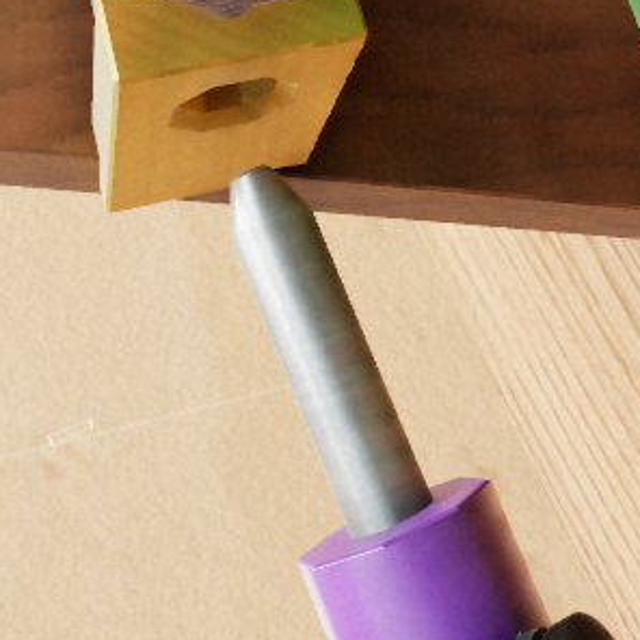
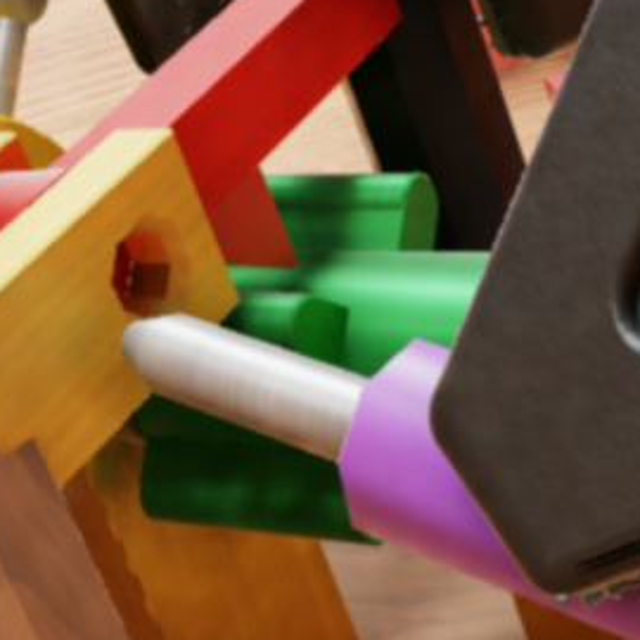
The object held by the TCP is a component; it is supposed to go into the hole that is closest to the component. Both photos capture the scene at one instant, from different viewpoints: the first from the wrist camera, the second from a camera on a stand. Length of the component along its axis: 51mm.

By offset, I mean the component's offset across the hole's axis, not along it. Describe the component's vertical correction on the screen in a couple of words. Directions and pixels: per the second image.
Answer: Move it up

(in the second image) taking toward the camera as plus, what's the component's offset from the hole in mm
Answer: +4.9 mm

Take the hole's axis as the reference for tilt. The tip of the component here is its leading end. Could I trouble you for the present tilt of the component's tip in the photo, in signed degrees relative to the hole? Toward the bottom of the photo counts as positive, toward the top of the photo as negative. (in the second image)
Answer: -13°
